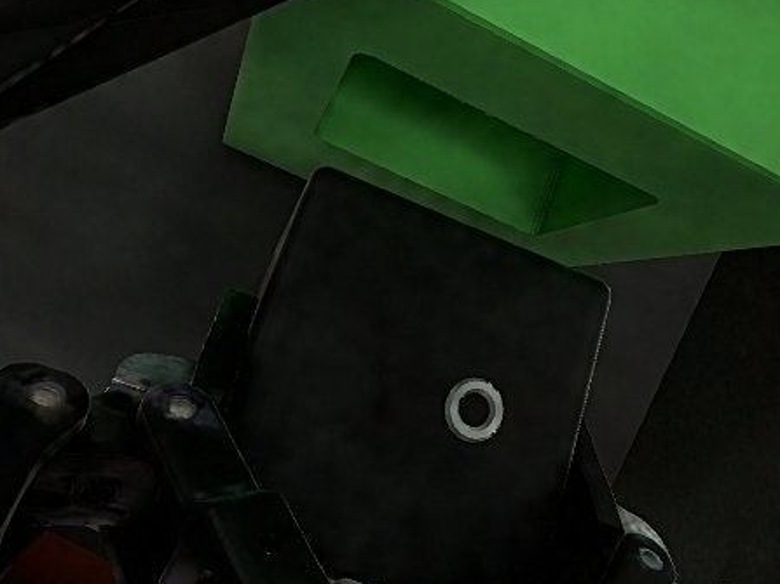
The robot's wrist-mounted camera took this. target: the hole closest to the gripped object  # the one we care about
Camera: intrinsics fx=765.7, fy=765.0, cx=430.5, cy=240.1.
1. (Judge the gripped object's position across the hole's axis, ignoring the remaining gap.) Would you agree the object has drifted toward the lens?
No
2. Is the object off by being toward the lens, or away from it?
Away from the lens, 9 mm.
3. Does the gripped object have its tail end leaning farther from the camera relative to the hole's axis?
No
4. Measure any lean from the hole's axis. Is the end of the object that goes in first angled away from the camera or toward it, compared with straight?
away
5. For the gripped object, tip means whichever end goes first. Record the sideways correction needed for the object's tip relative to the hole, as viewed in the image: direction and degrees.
Right, 3°
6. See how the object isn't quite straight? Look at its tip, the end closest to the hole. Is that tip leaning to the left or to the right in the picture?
Left
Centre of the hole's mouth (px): [465, 163]
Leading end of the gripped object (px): [429, 257]
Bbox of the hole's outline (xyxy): [303, 49, 675, 235]
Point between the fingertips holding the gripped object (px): [395, 365]
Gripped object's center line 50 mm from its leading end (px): [369, 446]
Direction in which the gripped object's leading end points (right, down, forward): [0.29, -0.90, 0.32]
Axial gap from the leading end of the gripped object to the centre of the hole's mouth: 24 mm
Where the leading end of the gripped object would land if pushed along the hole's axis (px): [461, 173]
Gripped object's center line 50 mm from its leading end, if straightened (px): [359, 443]
